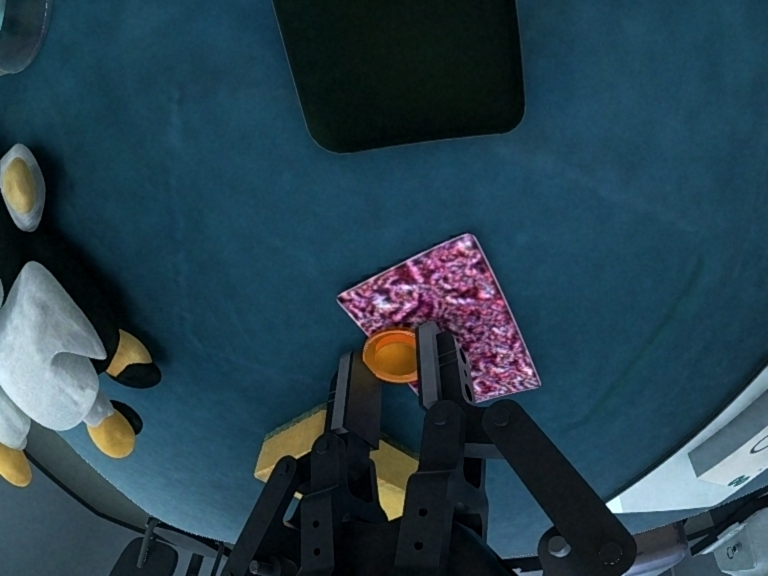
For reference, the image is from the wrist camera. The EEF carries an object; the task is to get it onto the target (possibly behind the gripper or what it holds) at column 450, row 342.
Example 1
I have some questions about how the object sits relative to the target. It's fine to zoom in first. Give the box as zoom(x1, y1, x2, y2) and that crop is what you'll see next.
zoom(150, 156, 570, 576)
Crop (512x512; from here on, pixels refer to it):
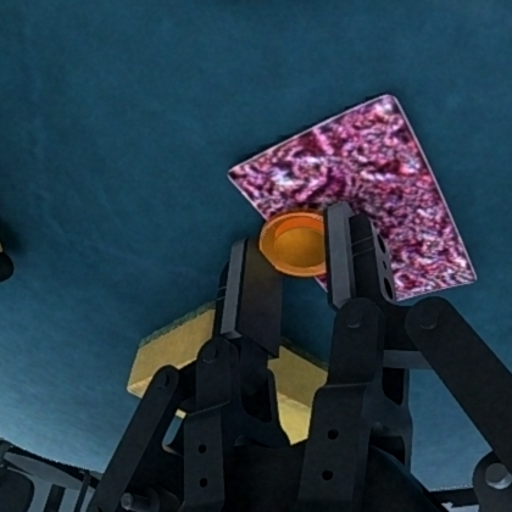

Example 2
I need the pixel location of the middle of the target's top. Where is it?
[366, 227]

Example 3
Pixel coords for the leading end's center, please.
[303, 238]

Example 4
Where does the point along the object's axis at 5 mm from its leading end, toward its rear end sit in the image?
[303, 248]

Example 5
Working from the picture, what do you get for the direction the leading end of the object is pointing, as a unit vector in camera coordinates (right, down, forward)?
[0.08, -0.58, 0.81]

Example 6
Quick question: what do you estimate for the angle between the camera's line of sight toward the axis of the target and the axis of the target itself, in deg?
44

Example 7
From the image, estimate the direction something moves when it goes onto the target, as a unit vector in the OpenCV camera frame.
[0.09, -0.58, 0.81]

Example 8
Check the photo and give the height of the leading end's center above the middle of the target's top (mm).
2.9

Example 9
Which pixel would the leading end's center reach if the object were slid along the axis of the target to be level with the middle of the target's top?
[304, 232]

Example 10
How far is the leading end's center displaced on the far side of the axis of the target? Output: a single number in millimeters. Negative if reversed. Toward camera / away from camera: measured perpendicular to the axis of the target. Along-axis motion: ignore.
2.7

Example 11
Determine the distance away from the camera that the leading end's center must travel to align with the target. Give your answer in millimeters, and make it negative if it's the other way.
-2.7

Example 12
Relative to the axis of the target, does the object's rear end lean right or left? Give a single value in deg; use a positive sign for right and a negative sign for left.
1

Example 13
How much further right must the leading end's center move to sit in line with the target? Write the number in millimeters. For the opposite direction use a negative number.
21.3

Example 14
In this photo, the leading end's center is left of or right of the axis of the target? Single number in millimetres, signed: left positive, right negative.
21.3

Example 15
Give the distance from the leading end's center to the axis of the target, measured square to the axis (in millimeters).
21.5
